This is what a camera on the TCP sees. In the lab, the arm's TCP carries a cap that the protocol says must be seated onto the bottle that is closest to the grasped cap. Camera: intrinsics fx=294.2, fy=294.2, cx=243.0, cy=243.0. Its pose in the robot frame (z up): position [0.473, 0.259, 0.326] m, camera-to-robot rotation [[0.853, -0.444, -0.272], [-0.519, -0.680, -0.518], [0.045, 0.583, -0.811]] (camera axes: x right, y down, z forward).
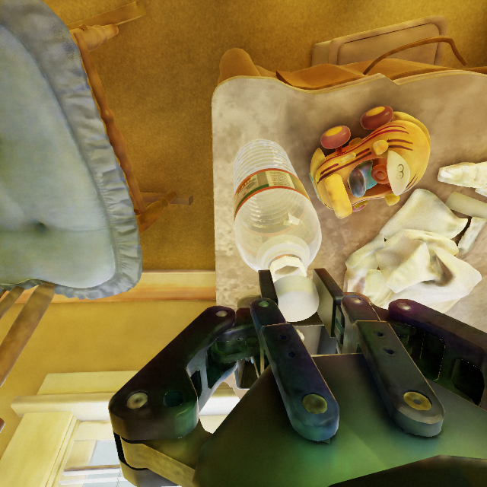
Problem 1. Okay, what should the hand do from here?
It's lined up and straight, so slide it straight on.
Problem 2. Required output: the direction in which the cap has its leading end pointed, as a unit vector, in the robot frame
[0.03, 0.00, -1.00]
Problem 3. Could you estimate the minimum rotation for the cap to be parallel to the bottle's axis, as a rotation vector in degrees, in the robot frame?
[0, 2, 0]
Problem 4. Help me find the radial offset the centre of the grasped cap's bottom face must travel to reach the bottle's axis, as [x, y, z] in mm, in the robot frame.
[0.0, -0.1, 0.0]
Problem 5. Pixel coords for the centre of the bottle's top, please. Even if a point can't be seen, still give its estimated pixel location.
(288, 277)
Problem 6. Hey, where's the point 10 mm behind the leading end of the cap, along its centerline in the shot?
(294, 305)
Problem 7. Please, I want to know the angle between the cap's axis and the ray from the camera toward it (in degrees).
47.2°
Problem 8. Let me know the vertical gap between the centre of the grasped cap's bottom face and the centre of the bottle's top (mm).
13.0 mm
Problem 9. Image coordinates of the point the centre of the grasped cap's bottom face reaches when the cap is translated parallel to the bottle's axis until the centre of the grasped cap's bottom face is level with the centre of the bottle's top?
(288, 277)
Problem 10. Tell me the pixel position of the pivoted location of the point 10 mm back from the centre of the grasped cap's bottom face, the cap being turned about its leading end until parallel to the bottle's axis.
(295, 305)
